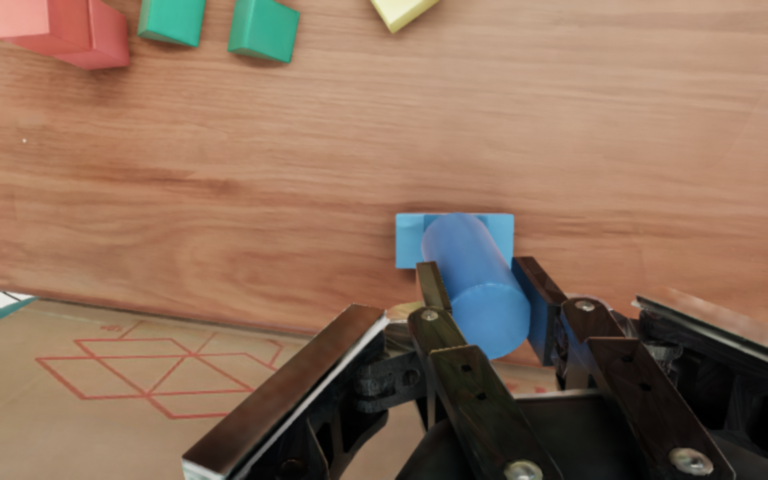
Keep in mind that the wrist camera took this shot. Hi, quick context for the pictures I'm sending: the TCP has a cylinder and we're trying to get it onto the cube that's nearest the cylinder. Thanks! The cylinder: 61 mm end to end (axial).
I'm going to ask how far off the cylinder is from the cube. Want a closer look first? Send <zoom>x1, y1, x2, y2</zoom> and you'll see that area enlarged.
<zoom>380, 150, 590, 360</zoom>
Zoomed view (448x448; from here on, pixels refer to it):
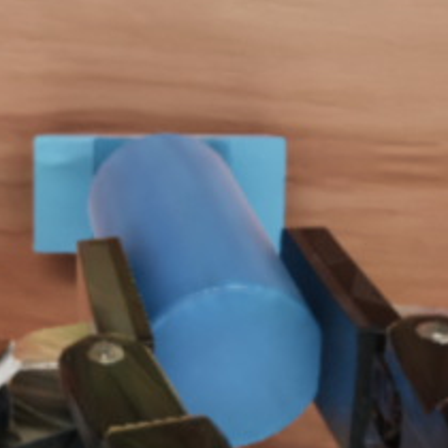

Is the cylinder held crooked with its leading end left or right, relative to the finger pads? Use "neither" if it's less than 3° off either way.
neither

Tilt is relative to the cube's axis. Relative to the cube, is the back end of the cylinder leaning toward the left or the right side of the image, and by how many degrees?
Toward the right side, 8 degrees

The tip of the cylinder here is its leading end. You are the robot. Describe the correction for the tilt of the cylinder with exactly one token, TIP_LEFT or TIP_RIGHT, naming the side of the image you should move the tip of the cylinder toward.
TIP_RIGHT

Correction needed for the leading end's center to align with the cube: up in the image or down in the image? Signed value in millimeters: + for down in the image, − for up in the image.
2.6

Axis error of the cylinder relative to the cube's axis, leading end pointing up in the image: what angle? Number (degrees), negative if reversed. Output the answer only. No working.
20

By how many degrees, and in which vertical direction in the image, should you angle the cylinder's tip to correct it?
20° down

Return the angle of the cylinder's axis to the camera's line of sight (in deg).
27

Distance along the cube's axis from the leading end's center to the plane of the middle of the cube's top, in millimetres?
Can't tell exactly when looking along the axis: about 0 to 23 mm. A side view would settle it.

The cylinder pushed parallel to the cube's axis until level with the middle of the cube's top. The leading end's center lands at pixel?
(159, 197)

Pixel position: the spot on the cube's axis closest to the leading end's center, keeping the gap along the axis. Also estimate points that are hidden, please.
(161, 212)
